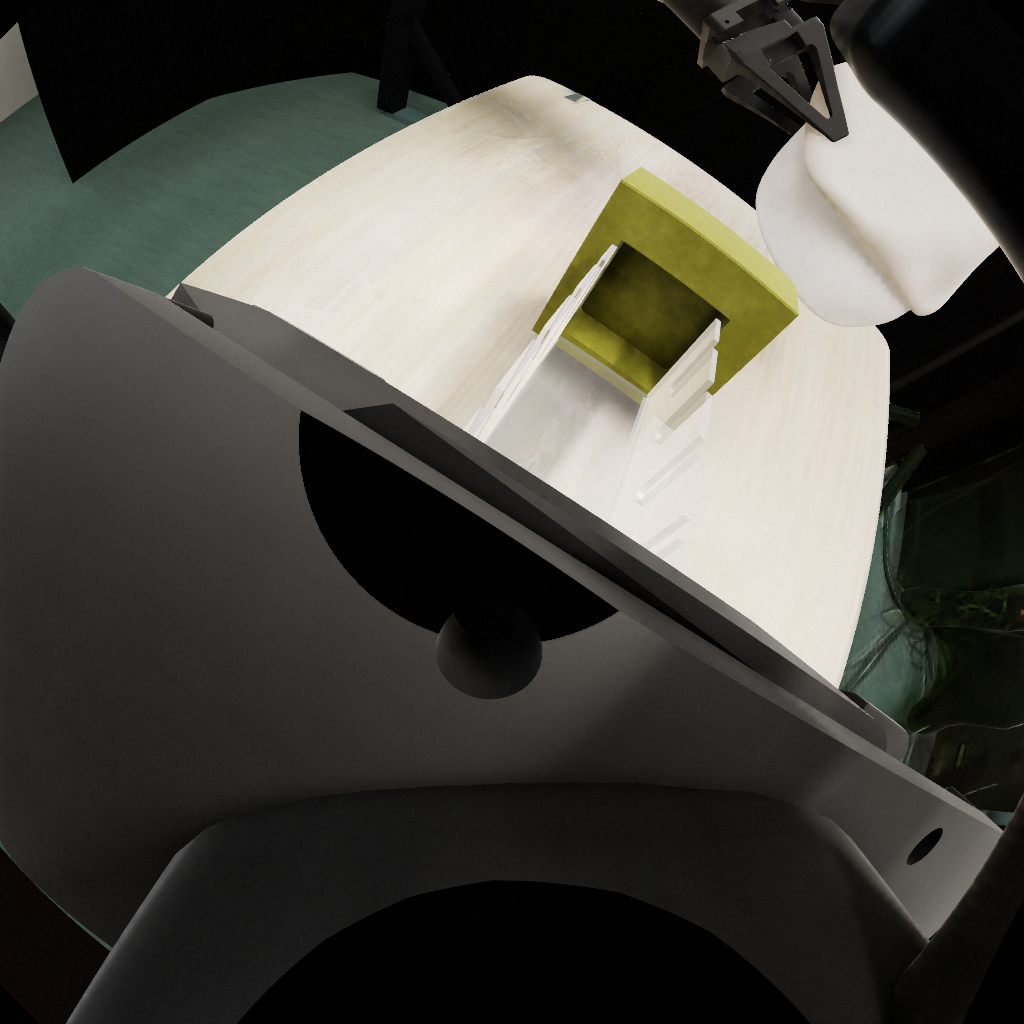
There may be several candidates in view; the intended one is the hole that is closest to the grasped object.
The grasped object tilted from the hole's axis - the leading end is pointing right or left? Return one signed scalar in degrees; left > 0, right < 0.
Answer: +2

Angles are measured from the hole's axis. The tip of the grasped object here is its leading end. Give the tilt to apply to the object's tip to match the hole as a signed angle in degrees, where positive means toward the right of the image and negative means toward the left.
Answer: +2°

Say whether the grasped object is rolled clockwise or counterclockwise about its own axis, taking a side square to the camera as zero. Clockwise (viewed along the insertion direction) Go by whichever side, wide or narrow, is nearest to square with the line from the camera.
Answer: clockwise

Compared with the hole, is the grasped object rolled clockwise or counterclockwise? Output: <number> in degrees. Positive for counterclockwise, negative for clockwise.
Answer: 0

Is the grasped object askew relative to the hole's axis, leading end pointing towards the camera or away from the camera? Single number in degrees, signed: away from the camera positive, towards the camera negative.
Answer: +4

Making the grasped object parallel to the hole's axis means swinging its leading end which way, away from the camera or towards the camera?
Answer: towards

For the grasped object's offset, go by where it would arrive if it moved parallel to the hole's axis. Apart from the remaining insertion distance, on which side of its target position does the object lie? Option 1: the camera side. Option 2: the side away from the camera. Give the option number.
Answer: 2
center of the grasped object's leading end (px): x=633, y=327
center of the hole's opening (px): x=642, y=323
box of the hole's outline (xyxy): [562, 239, 730, 396]
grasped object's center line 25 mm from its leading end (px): x=623, y=347
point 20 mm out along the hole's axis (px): x=633, y=340
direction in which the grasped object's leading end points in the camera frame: [0.39, -0.71, 0.59]
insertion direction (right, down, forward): [0.43, -0.72, 0.54]
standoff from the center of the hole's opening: 5.7 mm
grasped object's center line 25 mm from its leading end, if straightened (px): x=621, y=348
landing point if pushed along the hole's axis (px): x=635, y=322
